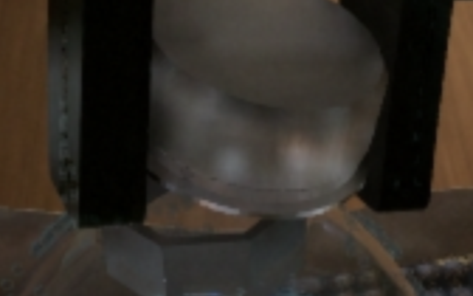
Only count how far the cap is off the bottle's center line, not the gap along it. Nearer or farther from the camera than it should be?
farther
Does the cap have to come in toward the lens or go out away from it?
in
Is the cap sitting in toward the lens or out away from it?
out
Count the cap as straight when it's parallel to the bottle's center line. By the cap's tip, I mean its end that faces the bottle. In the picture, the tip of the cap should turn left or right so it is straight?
right
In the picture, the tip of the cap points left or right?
left
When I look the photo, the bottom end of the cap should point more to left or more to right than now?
right
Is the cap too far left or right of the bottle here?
right
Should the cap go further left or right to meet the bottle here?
left
